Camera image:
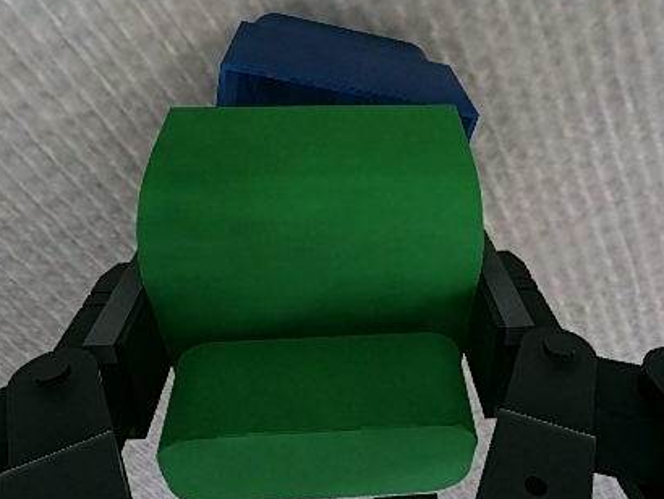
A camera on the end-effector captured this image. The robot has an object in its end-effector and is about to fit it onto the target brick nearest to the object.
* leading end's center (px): [320, 213]
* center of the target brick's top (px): [330, 200]
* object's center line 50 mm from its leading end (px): [318, 389]
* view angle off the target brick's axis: 32°
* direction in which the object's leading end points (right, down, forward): [-0.08, -0.63, 0.77]
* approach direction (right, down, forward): [-0.09, -0.52, 0.85]
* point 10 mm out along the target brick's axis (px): [330, 221]
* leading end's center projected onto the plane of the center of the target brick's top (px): [320, 200]
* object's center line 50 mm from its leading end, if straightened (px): [320, 366]

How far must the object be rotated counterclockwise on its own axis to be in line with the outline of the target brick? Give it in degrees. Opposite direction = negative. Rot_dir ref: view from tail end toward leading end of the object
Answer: -13

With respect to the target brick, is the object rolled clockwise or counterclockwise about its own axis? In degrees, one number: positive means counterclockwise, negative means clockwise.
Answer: 13

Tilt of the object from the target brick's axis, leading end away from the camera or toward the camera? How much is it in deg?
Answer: toward, 8°

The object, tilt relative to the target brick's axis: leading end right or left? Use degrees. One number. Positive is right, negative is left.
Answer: 0

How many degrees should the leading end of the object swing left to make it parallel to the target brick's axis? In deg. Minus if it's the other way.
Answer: 0

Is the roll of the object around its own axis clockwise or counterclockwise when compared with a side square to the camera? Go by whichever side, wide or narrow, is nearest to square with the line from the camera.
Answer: counterclockwise
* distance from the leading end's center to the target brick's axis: 2.5 mm
